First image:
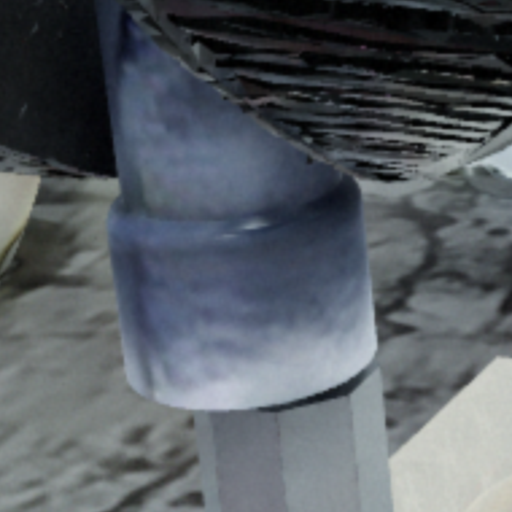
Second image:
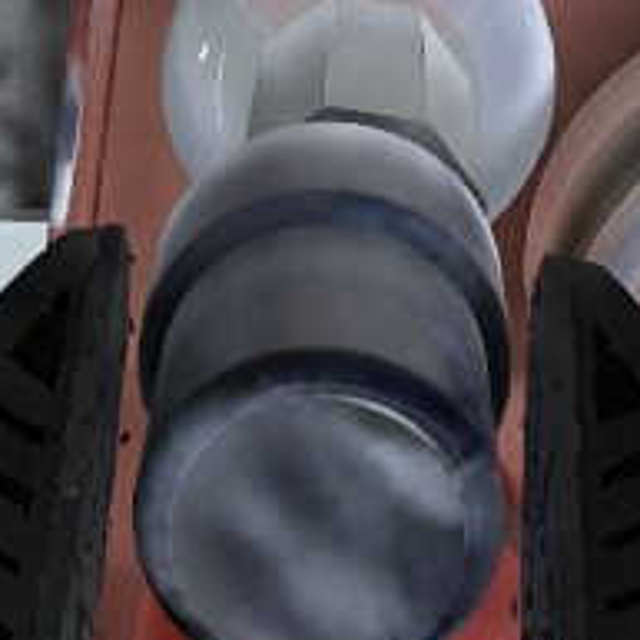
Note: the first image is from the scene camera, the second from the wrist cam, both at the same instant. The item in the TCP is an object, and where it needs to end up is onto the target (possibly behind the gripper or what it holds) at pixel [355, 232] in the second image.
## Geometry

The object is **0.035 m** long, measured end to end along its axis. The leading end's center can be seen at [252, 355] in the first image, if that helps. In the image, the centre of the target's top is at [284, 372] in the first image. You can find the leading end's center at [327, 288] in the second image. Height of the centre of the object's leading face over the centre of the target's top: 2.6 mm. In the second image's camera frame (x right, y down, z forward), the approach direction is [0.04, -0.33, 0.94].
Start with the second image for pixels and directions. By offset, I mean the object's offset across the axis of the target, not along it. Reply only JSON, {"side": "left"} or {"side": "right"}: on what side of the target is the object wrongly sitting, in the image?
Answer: {"side": "left"}
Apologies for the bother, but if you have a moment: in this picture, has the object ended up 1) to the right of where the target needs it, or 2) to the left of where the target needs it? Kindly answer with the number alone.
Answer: 2
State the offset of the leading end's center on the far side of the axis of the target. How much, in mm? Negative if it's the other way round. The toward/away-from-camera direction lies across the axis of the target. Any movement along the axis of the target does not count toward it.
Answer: 2.8
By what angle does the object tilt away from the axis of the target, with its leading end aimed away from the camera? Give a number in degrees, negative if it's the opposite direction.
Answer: -1
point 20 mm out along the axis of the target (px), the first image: [259, 147]
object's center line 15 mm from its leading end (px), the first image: [232, 185]
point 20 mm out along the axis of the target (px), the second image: [354, 346]
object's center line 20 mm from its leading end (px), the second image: [322, 414]
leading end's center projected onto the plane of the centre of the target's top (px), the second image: [328, 274]
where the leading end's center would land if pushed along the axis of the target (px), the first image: [255, 384]
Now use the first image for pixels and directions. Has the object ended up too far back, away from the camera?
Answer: No
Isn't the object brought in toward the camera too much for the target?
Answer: Yes
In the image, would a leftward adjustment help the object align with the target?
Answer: No
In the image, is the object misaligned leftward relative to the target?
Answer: Yes
